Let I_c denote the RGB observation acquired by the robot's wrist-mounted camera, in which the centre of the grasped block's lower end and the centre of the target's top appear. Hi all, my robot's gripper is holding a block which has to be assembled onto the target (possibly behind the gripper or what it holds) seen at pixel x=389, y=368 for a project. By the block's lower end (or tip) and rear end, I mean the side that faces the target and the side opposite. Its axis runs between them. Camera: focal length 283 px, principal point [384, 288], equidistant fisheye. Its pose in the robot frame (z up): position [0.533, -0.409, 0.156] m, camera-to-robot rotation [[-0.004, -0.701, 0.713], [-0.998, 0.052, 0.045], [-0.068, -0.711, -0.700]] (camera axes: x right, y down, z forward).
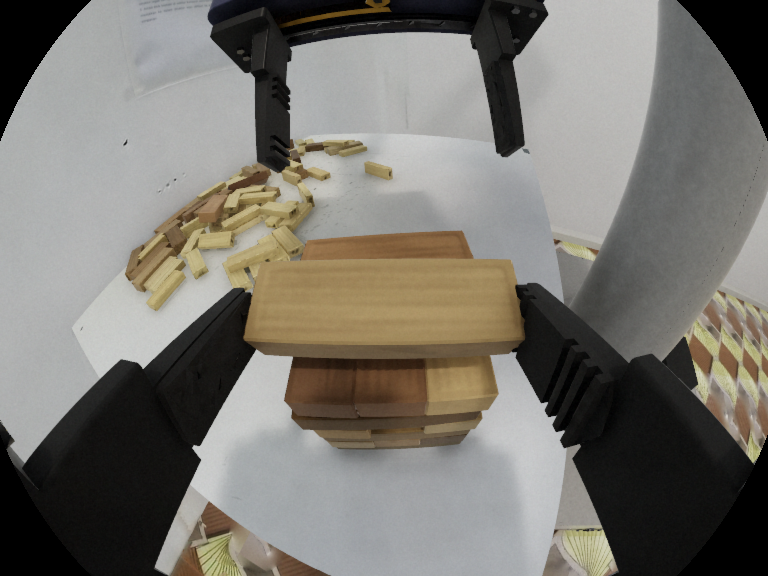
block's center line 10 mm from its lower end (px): [384, 303]
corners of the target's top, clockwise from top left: [356, 340], [422, 337], [429, 400], [352, 403]
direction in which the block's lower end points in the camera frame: [0.03, 0.48, 0.88]
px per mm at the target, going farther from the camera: 2.8
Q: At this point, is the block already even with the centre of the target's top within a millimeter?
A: no
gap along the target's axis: 19.0 mm
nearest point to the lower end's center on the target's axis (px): [386, 333]
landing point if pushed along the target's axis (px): [389, 356]
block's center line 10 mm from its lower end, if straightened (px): [383, 293]
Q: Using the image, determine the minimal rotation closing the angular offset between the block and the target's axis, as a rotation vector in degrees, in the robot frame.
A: [-2, 17, 0]
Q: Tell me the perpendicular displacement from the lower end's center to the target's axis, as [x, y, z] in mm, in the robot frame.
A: [-4.5, 0.0, 0.0]
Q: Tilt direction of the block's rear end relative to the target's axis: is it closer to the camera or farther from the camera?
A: closer
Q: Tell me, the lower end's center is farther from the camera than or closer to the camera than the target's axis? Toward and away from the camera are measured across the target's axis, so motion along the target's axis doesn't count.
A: farther
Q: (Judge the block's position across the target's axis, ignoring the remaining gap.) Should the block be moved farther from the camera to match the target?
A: No
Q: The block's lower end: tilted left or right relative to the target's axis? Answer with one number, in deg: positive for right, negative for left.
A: -1
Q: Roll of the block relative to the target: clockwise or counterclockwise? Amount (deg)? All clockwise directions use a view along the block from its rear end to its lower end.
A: clockwise, 1 deg
